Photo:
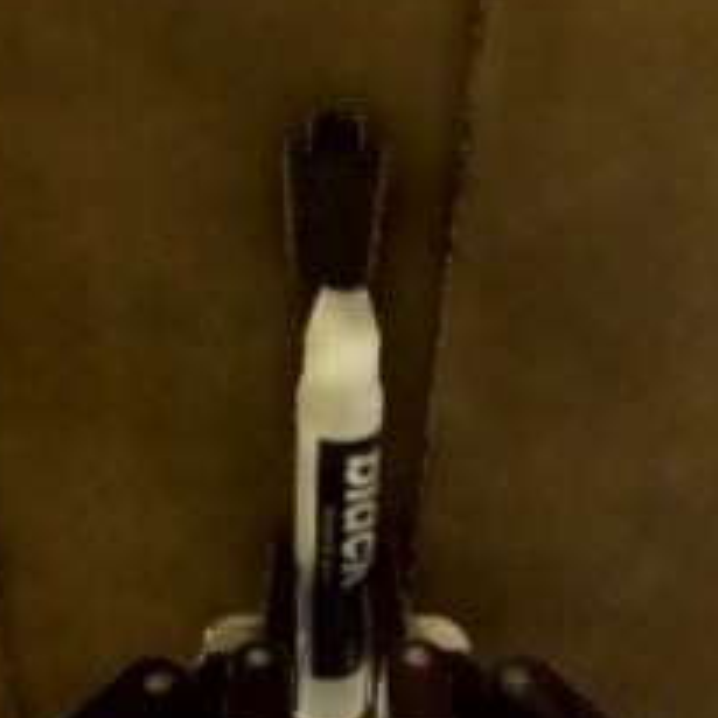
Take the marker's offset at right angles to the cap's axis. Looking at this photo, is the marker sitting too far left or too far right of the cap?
It's sitting too far right.
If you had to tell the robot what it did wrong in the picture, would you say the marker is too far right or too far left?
I'd say it's too far right.
